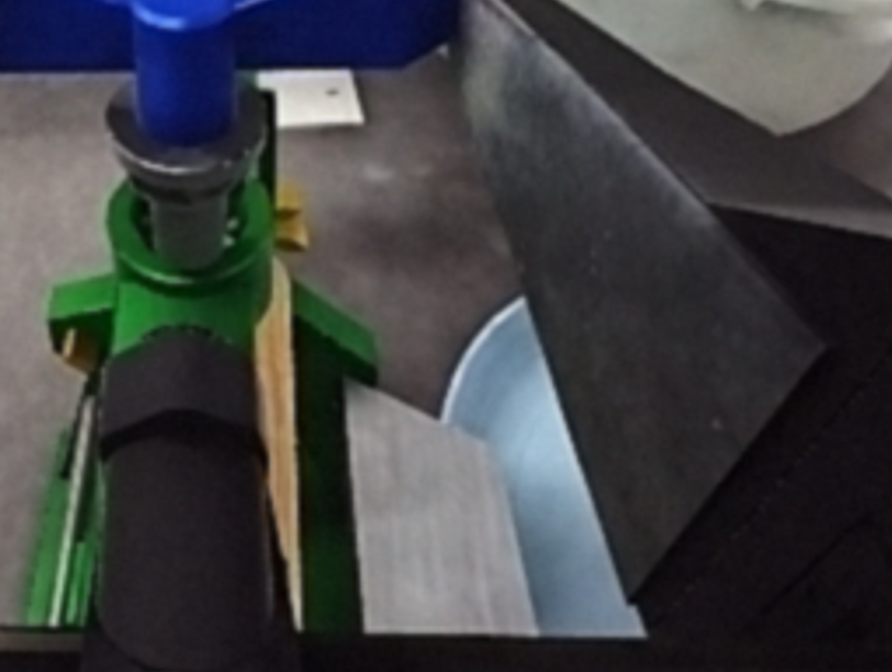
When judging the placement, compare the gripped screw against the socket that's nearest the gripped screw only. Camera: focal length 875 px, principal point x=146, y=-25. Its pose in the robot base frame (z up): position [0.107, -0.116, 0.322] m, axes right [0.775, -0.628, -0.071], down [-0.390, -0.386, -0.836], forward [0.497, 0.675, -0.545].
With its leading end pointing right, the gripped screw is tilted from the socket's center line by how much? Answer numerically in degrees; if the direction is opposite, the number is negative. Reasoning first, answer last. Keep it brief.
Leading end at x=189, y=245
30 mm back along its center line: x=186, y=113
If it were straight, that would be at x=180, y=111
The difference has a component of 5.6 px right
At about 6.71 px/mm, that's 5.6 / 6.71 = 0.8 mm
Its top leans asin(0.8 / 30) = 2° that way, so its leading end points left
Answer: -2
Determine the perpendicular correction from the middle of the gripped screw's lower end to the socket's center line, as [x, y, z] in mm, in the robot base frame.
[6.4, 7.7, 0.0]
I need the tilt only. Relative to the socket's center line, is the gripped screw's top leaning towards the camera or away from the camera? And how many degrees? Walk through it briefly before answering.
If it were straight, the gripped screw would be seen about 40° from end-on
It's seen about 39° from end-on
Its top leans 40 - 39 = 1° towards the camera, so its leading end points away from the camera
Answer: 1 degree towards
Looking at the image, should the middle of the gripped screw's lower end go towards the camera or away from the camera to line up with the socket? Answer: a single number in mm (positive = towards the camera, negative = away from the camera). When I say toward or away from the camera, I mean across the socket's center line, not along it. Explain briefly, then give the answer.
Leading end at x=189, y=245, socket at x=188, y=211
Gap along the axis ≈ 2.9 mm
Pushed straight in, it lands at x=190, y=256
Its miss has a component of 45.4 px towards the camera
Scale that way ≈ 4.55 px/mm
Offset = 45.4 / 4.55 = 10.0 mm
Answer: -10.0
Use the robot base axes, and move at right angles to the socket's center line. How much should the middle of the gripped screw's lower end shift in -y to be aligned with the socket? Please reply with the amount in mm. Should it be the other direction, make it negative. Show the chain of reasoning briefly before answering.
Move right ≈ 0.3 mm, along [0.78, -0.62, 0.00]
Move away from the camera ≈ 10.0 mm, along [0.62, 0.78, 0.00]
y: 0.3 × -0.62 + 10.0 × 0.78 = 7.6 mm
Answer: -7.6
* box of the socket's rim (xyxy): [132, 171, 244, 256]
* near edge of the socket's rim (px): x=191, y=257
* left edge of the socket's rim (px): x=132, y=214
